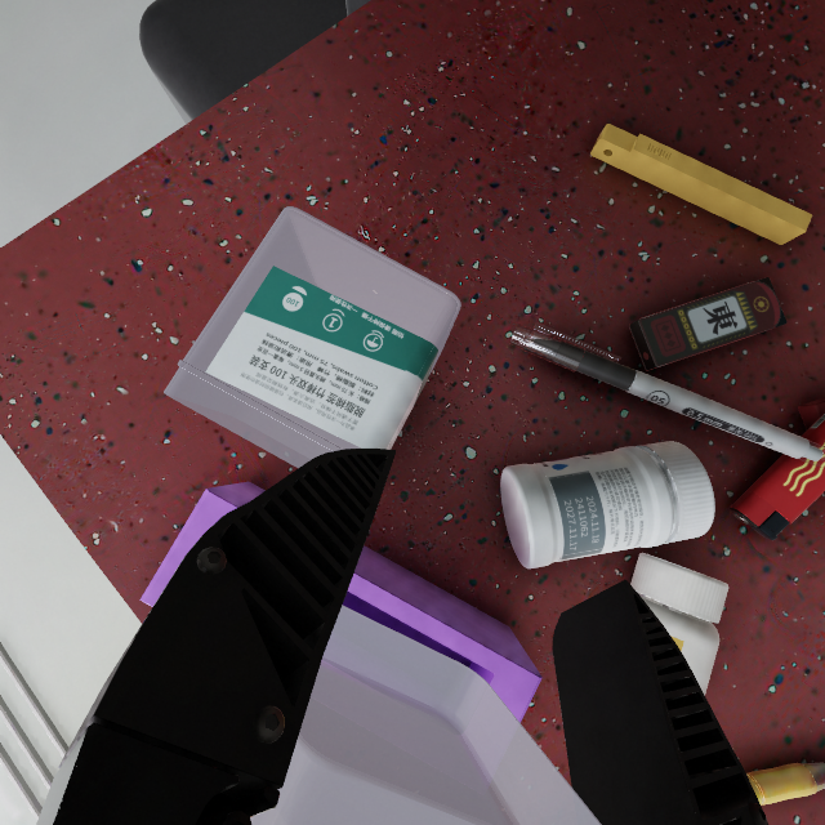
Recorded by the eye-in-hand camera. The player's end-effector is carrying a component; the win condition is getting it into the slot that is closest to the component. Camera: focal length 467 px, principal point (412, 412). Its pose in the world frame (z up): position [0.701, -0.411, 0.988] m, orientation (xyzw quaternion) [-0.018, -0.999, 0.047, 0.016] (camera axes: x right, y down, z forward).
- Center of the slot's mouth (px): (378, 649)
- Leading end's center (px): (372, 653)
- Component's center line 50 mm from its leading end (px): (421, 774)
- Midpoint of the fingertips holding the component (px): (483, 517)
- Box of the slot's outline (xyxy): [262, 563, 494, 739]
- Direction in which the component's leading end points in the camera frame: [-0.27, 0.02, 0.96]
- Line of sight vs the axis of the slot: 21.5°
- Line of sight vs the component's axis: 27.9°
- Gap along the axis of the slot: 17 mm
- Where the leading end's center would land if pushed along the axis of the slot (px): (375, 631)
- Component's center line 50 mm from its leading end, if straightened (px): (358, 762)

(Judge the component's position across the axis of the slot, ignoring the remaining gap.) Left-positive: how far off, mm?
2 mm

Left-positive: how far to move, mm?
-2 mm

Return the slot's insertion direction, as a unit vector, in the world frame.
[0.00, 0.00, -1.00]

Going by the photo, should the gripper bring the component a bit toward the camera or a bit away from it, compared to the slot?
A bit away from the camera, 6 mm.

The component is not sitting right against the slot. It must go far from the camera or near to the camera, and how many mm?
Far from the camera, by 6 mm.

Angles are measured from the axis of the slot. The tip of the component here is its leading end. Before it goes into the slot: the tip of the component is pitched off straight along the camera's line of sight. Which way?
Toward the lens

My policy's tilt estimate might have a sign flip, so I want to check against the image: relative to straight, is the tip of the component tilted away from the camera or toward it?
The tip is tilted toward the camera.

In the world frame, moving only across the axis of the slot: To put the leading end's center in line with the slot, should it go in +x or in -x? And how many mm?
-x, 1 mm

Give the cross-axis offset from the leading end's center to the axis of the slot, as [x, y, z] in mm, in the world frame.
[-1.0, 5.9, 0.0]

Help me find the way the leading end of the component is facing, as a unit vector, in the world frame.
[0.24, -0.08, -0.97]

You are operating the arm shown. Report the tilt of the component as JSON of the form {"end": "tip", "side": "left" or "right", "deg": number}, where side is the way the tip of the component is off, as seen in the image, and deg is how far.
{"end": "tip", "side": "left", "deg": 14.4}

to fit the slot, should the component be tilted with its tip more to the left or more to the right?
right

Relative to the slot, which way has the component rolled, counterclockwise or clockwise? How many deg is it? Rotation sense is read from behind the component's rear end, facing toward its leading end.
Clockwise, 1.0°

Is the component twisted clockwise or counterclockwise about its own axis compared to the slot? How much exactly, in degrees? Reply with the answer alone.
Clockwise, 1.0°

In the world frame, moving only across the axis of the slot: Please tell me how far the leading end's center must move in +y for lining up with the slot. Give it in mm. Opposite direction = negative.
6
